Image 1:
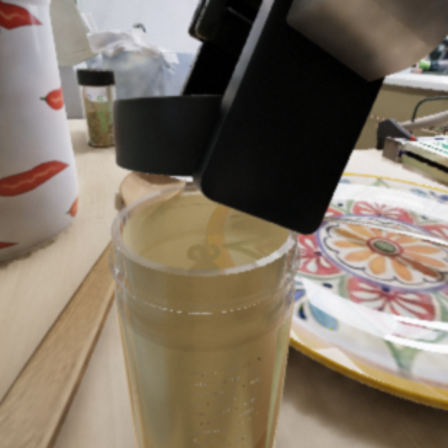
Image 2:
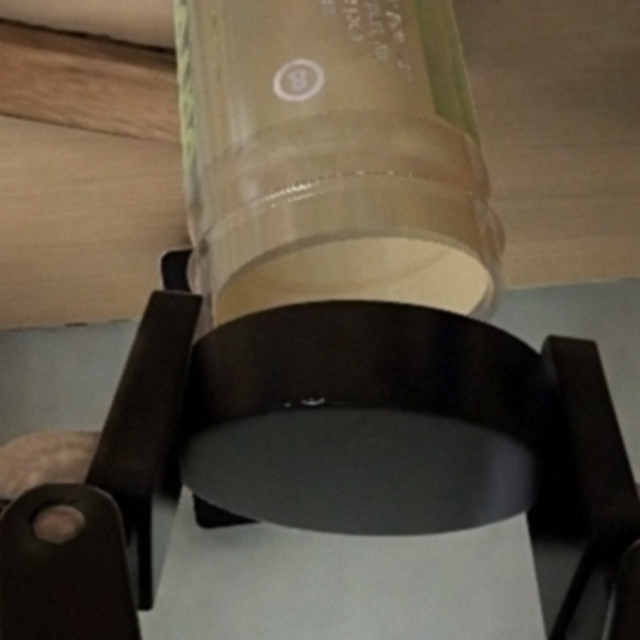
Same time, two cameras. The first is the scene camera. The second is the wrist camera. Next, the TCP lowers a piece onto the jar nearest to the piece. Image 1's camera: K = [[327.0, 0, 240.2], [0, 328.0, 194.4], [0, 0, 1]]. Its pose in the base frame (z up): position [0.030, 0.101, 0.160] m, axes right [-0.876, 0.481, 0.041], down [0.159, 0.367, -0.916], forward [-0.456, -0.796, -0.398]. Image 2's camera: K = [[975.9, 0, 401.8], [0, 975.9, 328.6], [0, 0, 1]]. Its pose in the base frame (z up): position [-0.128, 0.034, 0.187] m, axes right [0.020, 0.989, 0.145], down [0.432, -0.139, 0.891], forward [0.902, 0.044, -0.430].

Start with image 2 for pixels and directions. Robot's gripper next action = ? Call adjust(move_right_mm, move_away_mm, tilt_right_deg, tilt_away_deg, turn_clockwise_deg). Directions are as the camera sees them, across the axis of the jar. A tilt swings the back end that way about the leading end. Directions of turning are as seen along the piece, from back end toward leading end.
adjust(-0.4, 5.4, 10, 3, 0)
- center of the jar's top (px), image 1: (207, 219)
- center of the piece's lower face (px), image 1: (229, 159)
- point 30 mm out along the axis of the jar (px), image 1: (207, 93)
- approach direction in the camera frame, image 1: [-0.04, 0.92, 0.40]
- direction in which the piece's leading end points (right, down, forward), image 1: [0.00, 0.97, 0.23]
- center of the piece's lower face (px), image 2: (369, 391)
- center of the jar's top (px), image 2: (355, 312)
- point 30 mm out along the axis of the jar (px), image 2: (382, 509)
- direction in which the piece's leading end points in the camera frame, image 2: [0.03, -0.88, 0.47]
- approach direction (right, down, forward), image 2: [-0.14, -0.89, 0.43]
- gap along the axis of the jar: 0.0150 m
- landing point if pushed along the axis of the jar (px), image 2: (355, 294)
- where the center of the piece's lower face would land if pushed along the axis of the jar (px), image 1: (227, 215)
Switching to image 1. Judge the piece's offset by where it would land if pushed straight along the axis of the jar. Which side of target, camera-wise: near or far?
Far.
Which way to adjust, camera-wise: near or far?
Near.
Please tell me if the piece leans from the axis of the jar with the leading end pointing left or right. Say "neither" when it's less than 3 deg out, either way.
neither
